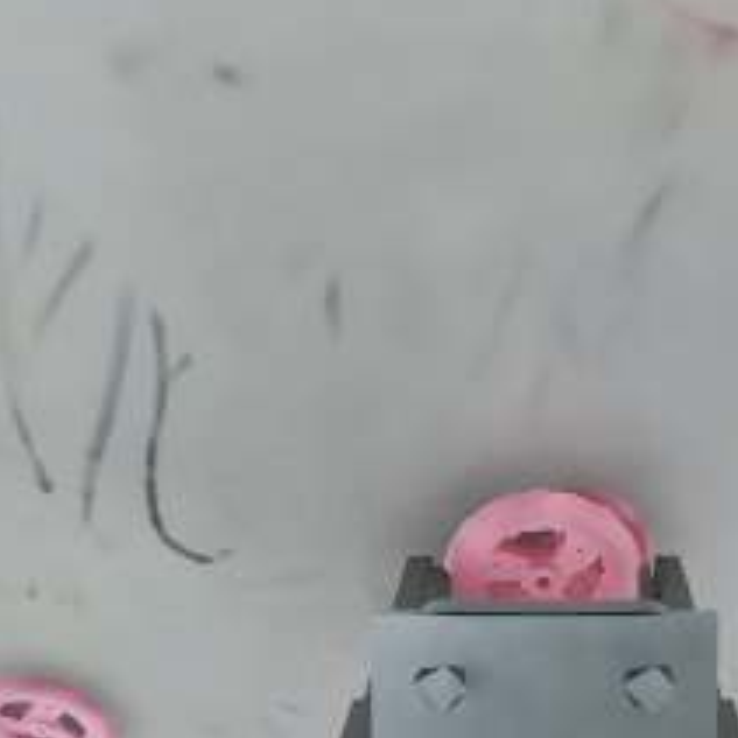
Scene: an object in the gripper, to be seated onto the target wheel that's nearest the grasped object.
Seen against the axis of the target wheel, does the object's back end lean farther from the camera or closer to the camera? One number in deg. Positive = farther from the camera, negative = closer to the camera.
-11
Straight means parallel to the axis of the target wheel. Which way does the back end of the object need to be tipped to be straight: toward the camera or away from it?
The back end needs to be tipped away from the camera.
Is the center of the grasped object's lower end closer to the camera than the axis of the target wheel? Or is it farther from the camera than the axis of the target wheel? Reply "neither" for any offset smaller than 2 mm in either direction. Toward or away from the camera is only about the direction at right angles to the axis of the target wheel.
closer
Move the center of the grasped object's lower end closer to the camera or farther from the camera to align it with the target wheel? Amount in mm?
7.4 mm farther
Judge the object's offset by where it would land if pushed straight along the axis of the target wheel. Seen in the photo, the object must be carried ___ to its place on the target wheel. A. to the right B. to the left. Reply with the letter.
A
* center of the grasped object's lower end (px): (543, 562)
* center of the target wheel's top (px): (558, 566)
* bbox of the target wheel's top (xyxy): [467, 505, 647, 619]
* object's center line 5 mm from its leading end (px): (543, 582)
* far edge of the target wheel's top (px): (563, 619)
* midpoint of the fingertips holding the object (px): (543, 600)
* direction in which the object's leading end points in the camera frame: [0.04, -0.38, 0.93]
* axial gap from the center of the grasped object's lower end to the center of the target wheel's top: 5.0 mm
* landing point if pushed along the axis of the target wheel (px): (541, 538)
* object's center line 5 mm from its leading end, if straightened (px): (545, 586)
